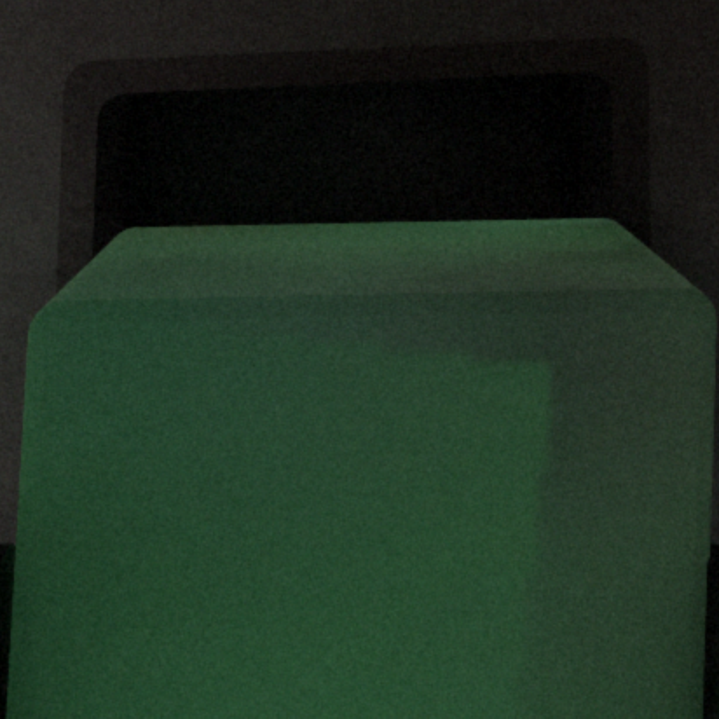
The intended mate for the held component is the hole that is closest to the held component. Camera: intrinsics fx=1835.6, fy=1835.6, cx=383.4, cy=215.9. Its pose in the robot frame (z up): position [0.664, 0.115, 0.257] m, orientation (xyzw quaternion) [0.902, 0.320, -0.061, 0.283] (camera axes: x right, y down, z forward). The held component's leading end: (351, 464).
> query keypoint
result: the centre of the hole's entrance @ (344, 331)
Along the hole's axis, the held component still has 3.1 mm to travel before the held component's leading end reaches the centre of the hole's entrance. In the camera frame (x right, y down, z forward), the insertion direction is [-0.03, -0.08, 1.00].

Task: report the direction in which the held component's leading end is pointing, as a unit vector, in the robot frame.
[-0.02, -0.48, -0.88]

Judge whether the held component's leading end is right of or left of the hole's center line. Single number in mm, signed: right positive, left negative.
+0.6

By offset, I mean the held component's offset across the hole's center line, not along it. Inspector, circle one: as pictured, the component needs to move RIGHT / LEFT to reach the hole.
Left

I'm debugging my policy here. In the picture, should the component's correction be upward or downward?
Upward

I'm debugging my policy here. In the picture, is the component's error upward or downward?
Downward

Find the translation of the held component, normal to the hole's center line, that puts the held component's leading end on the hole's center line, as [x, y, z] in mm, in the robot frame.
[-8.9, 8.9, -5.4]

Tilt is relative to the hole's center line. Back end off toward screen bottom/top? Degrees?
Toward screen bottom, 2.6°

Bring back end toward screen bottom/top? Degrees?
Toward screen top, 2.6°

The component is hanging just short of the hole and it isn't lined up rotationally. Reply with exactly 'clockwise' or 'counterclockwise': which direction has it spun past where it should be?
clockwise

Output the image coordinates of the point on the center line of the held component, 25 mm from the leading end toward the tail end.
(352, 534)

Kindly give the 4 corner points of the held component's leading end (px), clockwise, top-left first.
(78, 218), (625, 217), (616, 702), (87, 705)

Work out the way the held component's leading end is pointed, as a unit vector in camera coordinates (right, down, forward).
[-0.02, -0.12, 0.99]

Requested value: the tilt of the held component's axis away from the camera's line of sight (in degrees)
14.7

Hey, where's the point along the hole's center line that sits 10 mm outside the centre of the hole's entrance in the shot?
(345, 344)

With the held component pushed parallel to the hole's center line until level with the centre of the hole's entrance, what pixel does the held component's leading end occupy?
(350, 458)
